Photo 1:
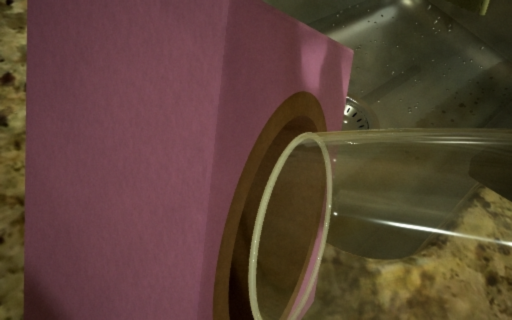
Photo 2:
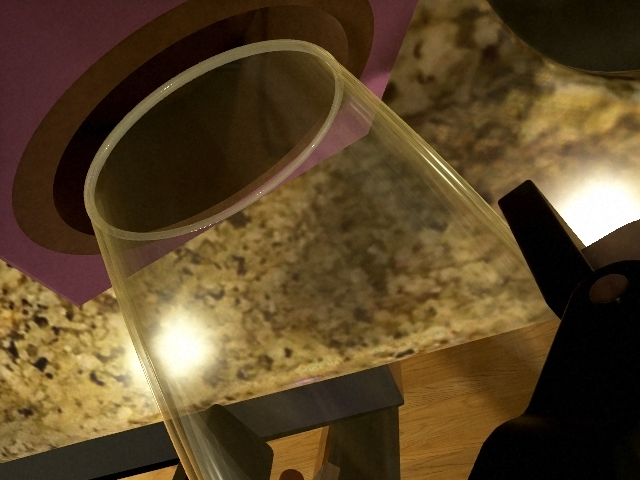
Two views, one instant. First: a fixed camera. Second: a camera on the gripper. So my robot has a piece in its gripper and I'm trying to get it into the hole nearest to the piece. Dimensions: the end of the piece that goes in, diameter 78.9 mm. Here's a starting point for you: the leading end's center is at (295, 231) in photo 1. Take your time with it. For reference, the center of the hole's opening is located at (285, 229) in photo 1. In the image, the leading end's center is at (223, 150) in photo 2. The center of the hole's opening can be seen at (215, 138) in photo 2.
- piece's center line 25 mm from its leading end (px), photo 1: (368, 248)
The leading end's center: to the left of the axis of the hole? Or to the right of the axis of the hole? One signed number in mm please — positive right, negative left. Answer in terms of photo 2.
-0.3
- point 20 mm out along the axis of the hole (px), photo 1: (341, 244)
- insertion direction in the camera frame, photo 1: [-0.90, -0.19, 0.40]
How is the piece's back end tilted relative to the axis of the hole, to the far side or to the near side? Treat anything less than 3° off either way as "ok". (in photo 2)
near side
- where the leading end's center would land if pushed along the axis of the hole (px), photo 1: (285, 228)
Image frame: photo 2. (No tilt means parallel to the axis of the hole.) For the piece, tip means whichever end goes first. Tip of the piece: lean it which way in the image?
Left
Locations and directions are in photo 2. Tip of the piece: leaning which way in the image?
Right
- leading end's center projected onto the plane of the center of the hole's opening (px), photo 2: (214, 138)
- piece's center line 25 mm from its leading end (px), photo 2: (277, 232)
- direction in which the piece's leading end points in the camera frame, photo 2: [-0.54, -0.80, 0.26]
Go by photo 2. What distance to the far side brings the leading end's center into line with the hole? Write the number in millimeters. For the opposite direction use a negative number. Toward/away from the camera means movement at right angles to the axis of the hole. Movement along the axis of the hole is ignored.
0.5
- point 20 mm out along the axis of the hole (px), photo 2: (261, 202)
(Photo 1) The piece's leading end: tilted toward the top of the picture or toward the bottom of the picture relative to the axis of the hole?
down
